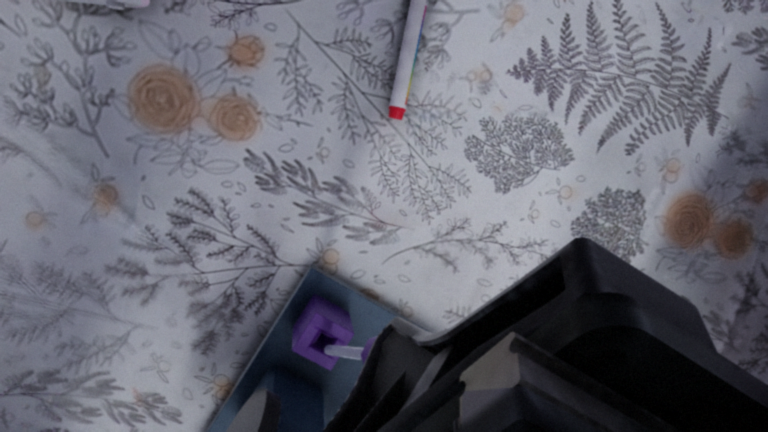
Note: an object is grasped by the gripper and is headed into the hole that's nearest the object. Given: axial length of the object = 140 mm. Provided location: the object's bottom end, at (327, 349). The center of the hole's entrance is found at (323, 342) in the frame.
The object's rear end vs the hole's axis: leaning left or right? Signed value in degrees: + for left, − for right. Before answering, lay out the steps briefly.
Leading end at (327, 349)
50 mm back along its center line: (355, 353)
If it were straight, that would be at (333, 396)
The difference has a component of 26.4 px right
At about 2.22 px/mm, that's 26.4 / 2.22 = 11.9 mm
Its rear end leans asin(11.9 / 50) = 14° that way, so its leading end points left
So: -14

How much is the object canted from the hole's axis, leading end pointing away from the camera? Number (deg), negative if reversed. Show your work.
Leading end at (327, 349)
50 mm back along its center line: (355, 353)
If it were straight, that would be at (333, 396)
The difference has a component of 34.9 px closer to the camera
At about 2.05 px/mm, that's 34.9 / 2.05 = 17.0 mm
Its rear end leans asin(17.0 / 50) = 20° that way, so its leading end points farther from the camera
So: 20
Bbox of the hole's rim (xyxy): [309, 329, 337, 354]
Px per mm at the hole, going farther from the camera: 1.7
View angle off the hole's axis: 23°
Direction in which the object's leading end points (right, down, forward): [-0.35, 0.21, 0.91]
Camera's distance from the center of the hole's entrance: 30.4 cm
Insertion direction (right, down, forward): [-0.15, -0.17, 0.97]
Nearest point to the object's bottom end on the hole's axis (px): (324, 351)
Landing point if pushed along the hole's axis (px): (326, 340)
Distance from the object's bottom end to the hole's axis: 2.1 mm
